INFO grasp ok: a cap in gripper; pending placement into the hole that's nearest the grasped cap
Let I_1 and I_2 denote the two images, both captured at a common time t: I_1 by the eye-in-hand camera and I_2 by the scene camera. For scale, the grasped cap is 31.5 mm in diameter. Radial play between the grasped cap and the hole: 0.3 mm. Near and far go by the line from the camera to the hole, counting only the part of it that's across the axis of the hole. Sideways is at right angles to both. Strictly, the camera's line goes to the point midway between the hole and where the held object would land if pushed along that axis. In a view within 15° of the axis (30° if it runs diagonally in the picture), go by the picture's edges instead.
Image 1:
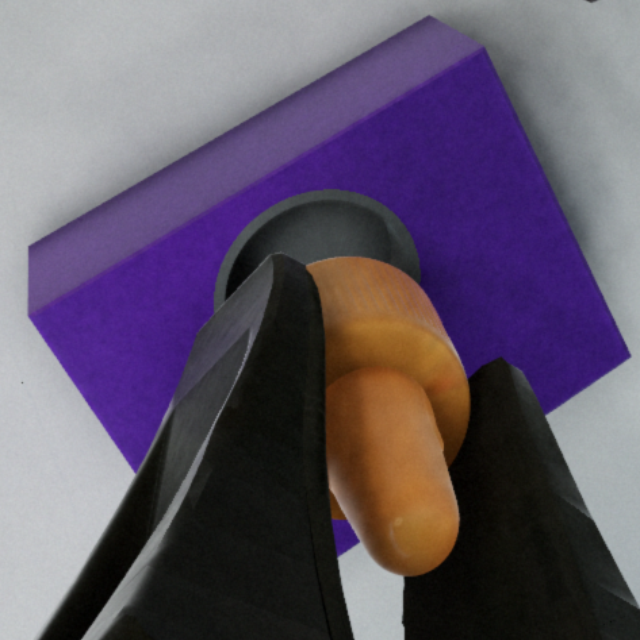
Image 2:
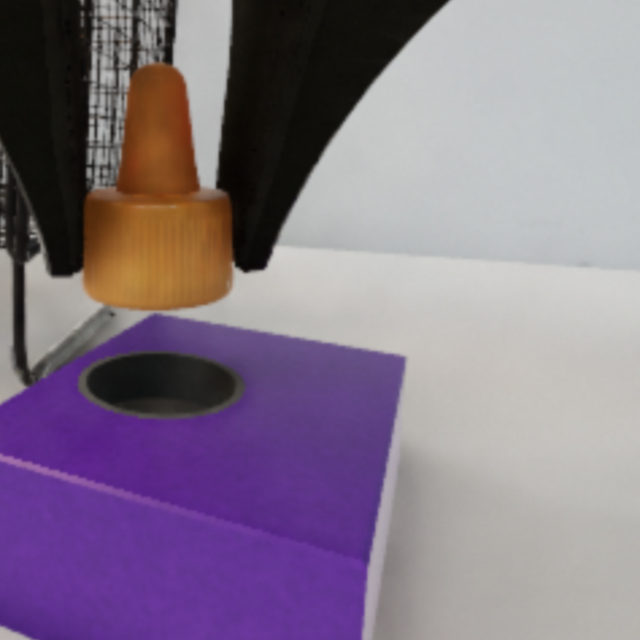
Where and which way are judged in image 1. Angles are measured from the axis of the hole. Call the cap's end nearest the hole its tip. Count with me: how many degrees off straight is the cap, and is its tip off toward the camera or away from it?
2 degrees, away from the camera.
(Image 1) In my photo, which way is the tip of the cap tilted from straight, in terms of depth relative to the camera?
Away from the camera
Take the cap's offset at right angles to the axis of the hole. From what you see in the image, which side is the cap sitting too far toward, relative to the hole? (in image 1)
The left
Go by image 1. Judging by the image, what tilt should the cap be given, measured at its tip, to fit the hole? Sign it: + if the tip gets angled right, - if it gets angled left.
-3°
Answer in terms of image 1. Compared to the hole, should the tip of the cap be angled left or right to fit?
Left.
